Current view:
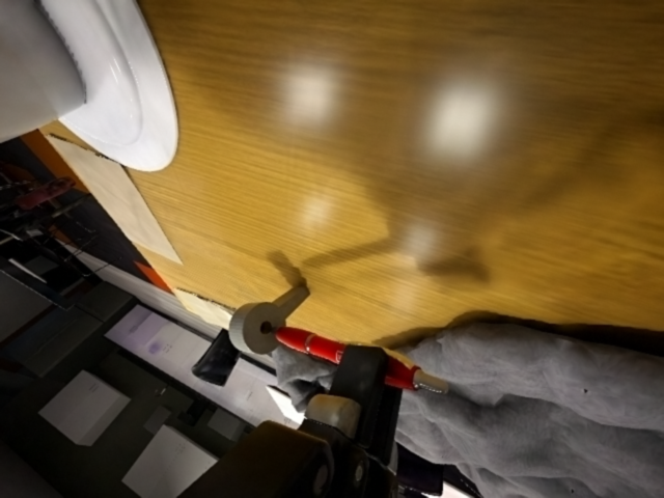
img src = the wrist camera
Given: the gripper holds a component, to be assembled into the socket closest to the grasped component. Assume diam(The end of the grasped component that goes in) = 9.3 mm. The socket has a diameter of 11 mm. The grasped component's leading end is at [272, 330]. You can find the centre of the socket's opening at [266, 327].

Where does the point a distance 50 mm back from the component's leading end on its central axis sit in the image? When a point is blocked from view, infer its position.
[311, 343]
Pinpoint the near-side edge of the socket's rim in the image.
[260, 327]
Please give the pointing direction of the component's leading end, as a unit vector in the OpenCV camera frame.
[-0.68, 0.07, 0.73]
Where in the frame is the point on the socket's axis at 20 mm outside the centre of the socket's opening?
[280, 329]
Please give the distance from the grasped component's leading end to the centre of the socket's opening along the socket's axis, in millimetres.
11.9 mm
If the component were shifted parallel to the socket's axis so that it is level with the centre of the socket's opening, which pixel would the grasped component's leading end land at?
[263, 329]
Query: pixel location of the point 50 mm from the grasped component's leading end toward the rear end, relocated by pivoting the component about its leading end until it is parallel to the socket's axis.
[315, 334]
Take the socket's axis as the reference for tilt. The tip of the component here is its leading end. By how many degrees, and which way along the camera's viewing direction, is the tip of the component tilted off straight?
3° away from the camera
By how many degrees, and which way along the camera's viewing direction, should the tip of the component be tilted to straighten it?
3° toward the camera
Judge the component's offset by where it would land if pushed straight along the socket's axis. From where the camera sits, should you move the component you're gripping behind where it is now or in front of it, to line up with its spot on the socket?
Behind
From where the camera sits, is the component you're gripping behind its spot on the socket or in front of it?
In front
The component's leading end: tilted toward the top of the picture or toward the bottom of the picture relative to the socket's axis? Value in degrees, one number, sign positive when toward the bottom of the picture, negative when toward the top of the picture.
-6
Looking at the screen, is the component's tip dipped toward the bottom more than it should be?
No
